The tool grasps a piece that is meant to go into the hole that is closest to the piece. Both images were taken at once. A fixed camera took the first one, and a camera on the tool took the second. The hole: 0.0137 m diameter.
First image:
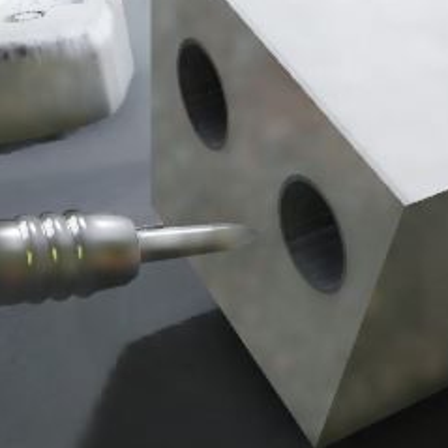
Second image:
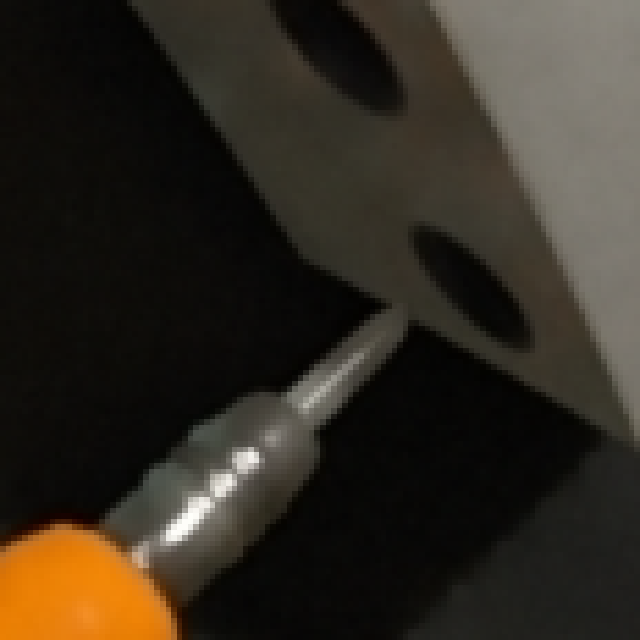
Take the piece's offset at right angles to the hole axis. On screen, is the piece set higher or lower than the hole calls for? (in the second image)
higher

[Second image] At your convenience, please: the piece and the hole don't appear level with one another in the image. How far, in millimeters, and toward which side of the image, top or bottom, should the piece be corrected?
Toward the bottom, 2.6 mm

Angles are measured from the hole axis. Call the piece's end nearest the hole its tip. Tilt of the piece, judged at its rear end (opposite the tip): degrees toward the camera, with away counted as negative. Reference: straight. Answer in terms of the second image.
12.4°

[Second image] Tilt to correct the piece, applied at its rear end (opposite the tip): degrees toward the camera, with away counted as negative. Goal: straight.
-12.4°

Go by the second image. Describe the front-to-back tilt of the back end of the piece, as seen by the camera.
Leaning toward the camera

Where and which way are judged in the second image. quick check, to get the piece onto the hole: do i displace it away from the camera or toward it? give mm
away from the camera, 2.1 mm
